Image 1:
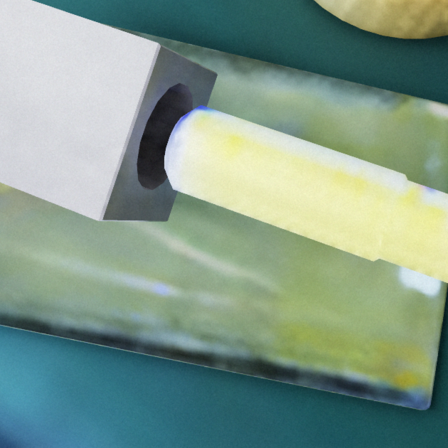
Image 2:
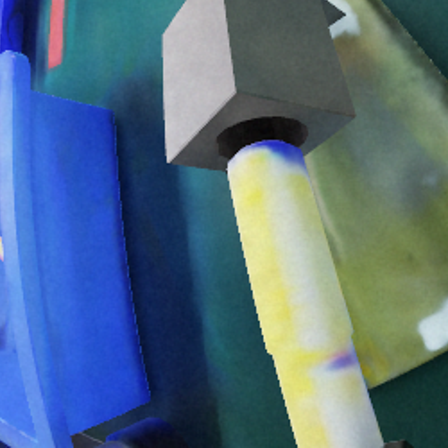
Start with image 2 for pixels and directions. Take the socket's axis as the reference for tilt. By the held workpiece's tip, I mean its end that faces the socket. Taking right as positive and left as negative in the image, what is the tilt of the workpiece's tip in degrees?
-3°
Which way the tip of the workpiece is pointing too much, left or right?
It points too much to the left.
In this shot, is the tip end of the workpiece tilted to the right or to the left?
It's tilted to the left.
